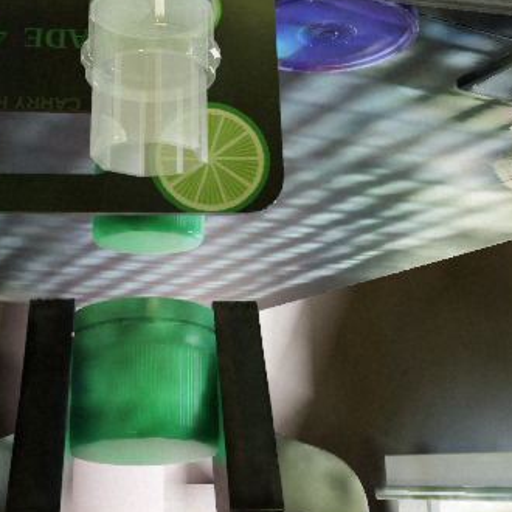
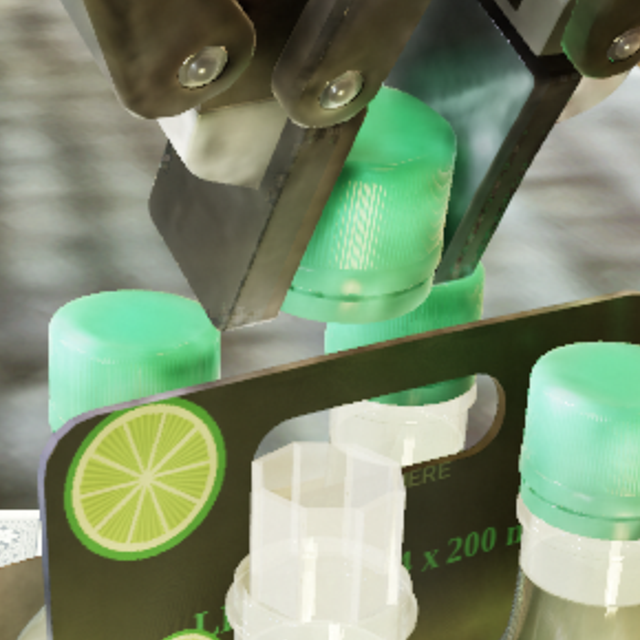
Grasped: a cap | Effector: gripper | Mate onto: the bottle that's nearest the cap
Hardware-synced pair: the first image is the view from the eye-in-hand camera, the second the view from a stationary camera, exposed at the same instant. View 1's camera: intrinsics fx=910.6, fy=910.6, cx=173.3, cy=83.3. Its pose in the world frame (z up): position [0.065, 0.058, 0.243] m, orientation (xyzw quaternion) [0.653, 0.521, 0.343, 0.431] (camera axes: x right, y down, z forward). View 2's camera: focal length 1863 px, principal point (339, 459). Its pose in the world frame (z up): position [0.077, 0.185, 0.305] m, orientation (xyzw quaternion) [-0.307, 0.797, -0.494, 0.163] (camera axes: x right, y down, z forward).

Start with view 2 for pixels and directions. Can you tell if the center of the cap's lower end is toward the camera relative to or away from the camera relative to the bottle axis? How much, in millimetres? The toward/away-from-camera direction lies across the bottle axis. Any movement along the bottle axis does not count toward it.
2.0 mm away
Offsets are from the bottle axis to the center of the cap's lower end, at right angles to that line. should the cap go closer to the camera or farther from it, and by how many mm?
closer to the camera, 2.0 mm
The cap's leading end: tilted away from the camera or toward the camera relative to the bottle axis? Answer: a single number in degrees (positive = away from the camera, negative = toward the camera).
8
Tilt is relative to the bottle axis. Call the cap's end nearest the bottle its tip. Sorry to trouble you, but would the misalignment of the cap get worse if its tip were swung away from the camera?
Yes
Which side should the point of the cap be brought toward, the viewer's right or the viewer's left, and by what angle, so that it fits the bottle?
The viewer's right, 5°
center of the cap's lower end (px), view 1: (144, 321)
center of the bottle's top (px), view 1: (149, 159)
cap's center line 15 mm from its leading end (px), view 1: (144, 414)
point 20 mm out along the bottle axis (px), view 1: (148, 272)
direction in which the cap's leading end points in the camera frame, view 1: [-0.01, -0.84, 0.54]
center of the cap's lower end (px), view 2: (331, 271)
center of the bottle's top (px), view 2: (327, 476)
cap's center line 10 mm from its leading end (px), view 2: (341, 200)
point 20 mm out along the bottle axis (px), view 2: (334, 335)
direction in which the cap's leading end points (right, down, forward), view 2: [-0.13, 0.81, 0.57]
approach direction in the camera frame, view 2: [-0.04, 0.89, 0.46]
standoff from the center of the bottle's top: 27.9 mm
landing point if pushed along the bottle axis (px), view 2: (322, 469)
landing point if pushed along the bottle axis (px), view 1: (146, 162)
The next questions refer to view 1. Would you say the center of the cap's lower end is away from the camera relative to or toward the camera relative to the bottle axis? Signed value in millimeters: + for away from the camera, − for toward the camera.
2.0
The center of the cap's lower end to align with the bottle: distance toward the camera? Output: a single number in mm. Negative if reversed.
2.0
